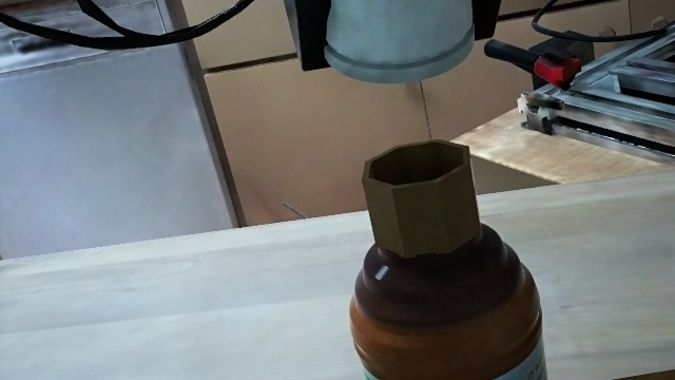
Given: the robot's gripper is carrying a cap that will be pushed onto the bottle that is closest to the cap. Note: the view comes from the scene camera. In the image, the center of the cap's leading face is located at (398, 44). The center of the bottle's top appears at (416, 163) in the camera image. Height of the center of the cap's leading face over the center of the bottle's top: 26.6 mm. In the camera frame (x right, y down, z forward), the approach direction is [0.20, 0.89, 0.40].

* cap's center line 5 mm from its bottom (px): (397, 21)
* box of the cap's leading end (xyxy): [323, 9, 474, 84]
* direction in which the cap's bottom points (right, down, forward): [0.10, 0.78, 0.62]
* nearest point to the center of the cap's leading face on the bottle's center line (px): (394, 42)
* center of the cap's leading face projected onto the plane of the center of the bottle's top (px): (420, 165)
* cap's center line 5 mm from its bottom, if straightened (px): (394, 19)
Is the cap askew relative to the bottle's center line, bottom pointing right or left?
left
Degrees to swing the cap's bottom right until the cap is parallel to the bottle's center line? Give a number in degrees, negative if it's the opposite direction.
5.6
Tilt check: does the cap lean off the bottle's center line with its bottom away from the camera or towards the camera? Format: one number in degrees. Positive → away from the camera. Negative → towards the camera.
14.2
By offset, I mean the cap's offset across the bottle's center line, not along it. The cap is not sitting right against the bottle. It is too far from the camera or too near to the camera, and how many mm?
Too near to the camera, by 1.7 mm.
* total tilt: 15.2 degrees
